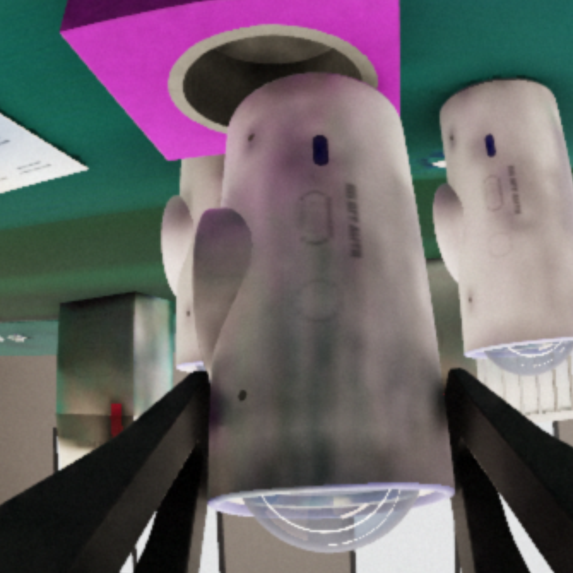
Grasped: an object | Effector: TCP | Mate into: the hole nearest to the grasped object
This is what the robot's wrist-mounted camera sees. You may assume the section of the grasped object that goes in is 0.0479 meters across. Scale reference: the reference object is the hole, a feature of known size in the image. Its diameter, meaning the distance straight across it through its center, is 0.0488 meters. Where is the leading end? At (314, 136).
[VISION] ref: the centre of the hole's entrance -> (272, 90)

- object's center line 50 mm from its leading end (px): (322, 299)
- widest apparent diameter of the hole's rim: 179 px
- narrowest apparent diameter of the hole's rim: 98 px
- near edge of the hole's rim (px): (268, 35)
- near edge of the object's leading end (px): (316, 69)
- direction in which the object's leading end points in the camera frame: [-0.04, -0.85, 0.52]
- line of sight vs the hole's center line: 57°
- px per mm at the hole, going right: 3.7
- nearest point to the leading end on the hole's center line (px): (272, 124)
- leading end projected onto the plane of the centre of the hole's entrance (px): (313, 103)
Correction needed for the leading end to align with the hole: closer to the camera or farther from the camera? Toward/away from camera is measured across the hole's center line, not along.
closer
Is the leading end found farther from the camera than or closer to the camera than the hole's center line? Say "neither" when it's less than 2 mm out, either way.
farther
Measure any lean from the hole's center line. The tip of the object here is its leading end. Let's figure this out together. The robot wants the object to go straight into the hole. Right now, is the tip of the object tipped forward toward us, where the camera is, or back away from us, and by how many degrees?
Back away from us, 16 degrees.
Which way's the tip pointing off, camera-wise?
Away from the camera.
